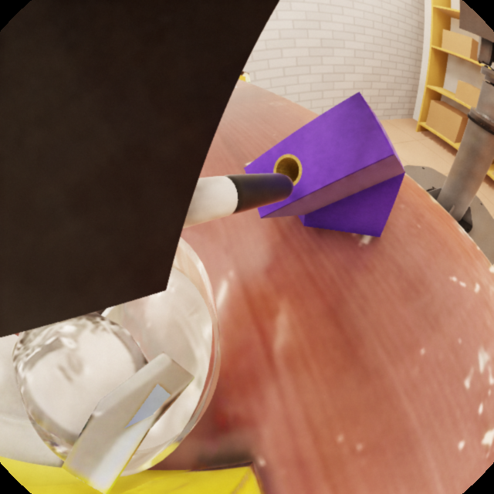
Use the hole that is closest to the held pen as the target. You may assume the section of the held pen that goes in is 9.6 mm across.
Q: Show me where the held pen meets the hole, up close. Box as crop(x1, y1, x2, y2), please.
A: crop(190, 100, 350, 260)
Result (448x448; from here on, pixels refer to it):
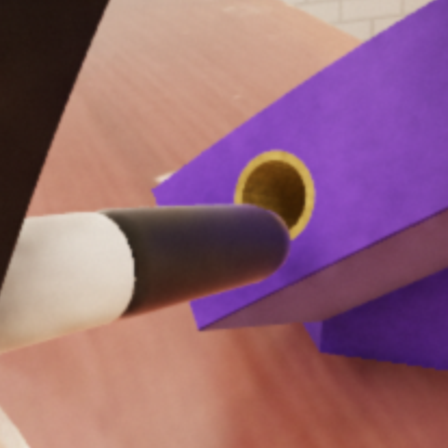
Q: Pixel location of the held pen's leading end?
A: (266, 241)
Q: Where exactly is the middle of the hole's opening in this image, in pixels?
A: (272, 197)
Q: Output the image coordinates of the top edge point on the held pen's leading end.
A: (269, 208)
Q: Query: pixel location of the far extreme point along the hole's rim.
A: (241, 194)
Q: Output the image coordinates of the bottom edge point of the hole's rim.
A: (267, 236)
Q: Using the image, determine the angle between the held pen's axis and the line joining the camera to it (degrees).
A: 31
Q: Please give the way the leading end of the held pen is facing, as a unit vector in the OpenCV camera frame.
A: [0.64, -0.29, 0.72]
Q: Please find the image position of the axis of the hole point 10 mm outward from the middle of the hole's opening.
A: (225, 189)
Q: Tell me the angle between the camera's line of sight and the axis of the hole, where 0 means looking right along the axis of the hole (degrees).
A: 35
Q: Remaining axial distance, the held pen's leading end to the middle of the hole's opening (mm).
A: 7.2 mm
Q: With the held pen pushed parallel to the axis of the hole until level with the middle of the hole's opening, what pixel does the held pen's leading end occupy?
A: (298, 244)
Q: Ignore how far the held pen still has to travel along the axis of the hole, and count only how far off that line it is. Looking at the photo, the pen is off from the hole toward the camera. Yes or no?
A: Yes
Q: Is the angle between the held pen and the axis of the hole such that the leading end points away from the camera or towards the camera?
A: Away
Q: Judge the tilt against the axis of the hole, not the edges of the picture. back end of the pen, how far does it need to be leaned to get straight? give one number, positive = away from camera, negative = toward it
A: +6°
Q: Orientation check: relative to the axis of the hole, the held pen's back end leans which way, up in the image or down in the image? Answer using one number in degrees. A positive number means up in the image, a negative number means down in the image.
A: -6
